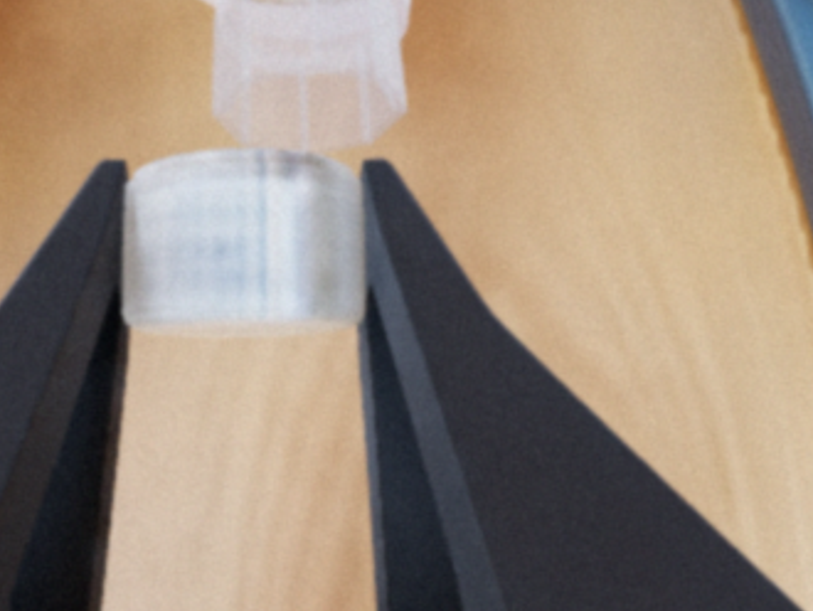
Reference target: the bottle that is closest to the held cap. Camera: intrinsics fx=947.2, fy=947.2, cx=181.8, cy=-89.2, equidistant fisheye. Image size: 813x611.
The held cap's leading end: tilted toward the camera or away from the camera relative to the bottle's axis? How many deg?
Toward, 11°
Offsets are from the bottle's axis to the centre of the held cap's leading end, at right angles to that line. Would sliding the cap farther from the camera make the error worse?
Yes
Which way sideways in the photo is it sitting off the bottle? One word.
left
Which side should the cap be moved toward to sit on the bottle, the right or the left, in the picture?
right
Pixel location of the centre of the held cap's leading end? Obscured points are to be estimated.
(243,175)
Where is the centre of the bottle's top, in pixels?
(310,114)
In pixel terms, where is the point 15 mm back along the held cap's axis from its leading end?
(243,295)
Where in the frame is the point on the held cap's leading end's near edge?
(238,145)
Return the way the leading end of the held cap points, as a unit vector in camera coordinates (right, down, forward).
[0.01, -0.87, 0.50]
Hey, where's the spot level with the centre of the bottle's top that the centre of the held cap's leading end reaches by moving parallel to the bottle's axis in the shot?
(243,128)
